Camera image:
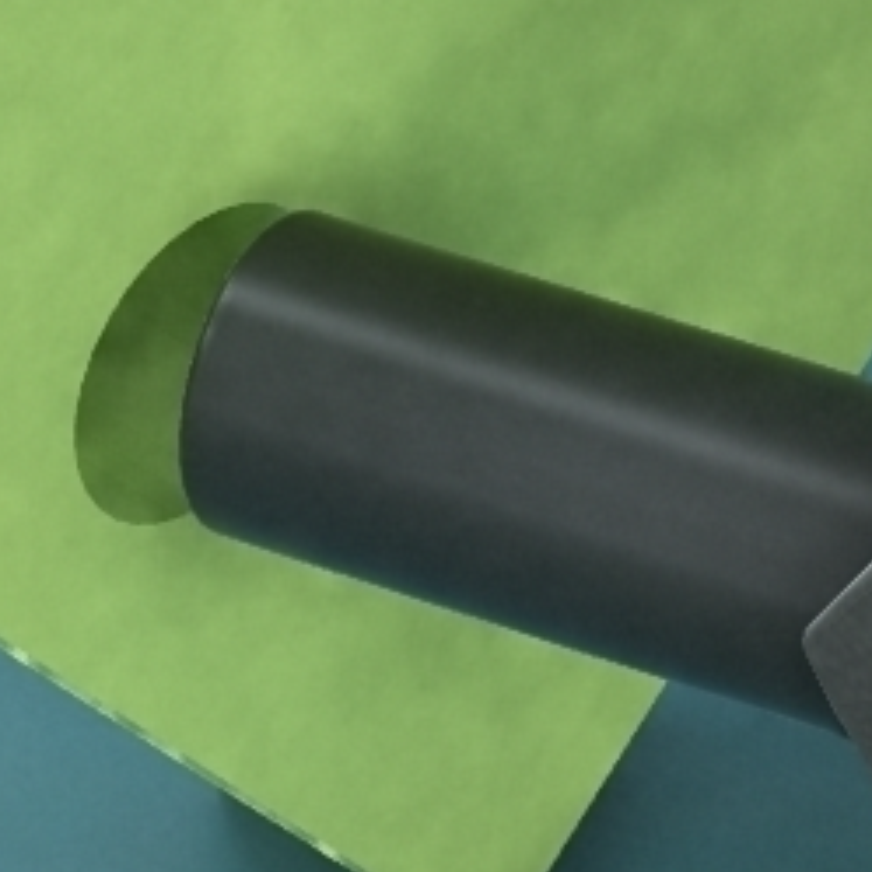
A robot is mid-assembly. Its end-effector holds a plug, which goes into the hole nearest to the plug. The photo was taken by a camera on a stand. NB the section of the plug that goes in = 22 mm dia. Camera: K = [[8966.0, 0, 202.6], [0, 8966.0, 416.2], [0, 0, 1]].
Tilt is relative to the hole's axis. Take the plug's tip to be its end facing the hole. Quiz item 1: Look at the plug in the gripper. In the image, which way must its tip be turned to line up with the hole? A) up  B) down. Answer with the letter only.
A
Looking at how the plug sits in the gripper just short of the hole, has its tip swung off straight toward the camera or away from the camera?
Its tip has swung 10° toward the camera.
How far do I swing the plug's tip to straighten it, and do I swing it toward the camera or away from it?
10°, away from the camera
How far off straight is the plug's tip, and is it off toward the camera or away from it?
10°, toward the camera
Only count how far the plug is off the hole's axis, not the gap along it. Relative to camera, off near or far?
Near
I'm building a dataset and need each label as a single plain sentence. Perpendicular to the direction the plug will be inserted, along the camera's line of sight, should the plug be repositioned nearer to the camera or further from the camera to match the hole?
It should be repositioned further from the camera.
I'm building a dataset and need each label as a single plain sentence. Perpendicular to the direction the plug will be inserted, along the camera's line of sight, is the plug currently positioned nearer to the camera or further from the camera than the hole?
It is positioned nearer to the camera.
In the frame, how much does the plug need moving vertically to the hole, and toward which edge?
1.6 mm, toward the bottom edge
